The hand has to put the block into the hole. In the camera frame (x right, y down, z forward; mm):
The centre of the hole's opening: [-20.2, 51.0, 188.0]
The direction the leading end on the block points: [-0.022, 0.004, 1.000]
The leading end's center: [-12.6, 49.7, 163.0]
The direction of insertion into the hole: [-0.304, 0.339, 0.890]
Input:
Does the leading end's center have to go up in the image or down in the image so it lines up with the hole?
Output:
Up
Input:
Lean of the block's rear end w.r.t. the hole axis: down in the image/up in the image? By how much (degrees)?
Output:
21° down
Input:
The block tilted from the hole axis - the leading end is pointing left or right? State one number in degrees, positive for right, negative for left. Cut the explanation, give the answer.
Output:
15
